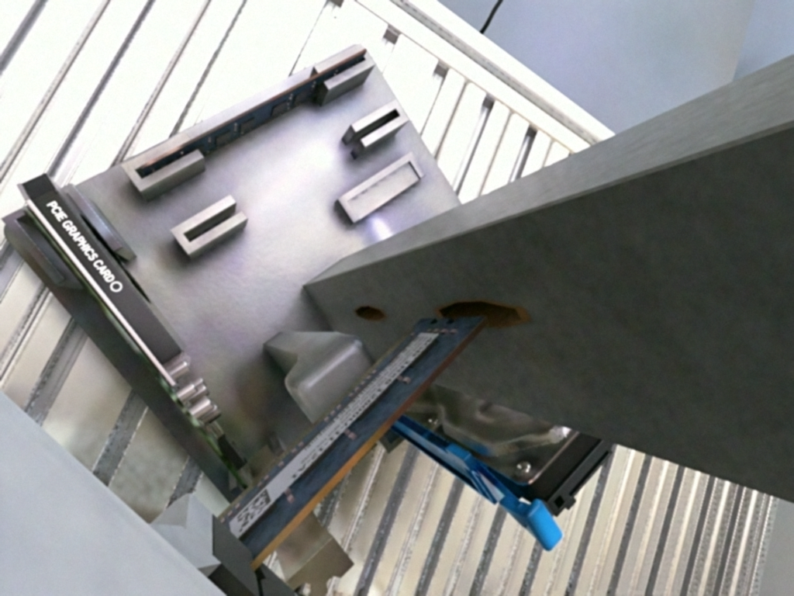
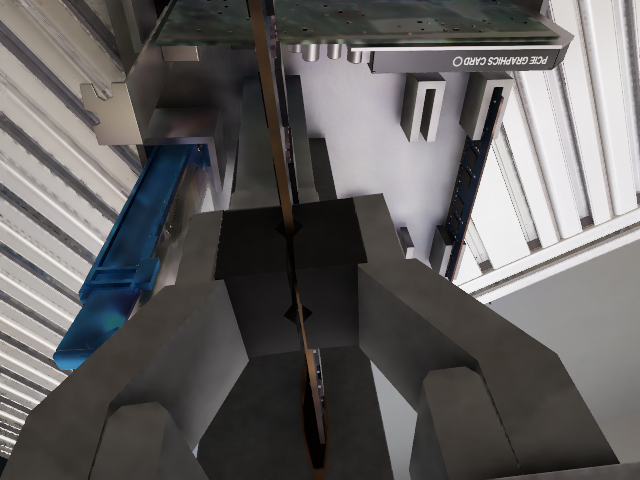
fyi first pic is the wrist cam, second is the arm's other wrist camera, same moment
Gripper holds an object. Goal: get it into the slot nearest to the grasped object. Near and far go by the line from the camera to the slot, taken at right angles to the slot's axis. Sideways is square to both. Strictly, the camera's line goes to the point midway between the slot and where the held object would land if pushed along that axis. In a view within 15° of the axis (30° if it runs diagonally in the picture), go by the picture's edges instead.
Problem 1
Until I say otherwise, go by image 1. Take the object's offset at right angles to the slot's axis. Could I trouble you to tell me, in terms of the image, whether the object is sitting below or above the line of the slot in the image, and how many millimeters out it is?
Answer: Above, 2.3 mm
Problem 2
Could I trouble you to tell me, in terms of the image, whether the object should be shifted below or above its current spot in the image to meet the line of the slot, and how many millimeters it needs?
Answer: Below, 2.3 mm
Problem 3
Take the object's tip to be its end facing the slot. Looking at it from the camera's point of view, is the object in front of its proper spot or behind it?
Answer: behind
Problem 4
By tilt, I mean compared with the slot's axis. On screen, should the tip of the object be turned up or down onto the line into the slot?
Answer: down
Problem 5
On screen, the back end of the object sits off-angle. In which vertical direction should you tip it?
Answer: Up
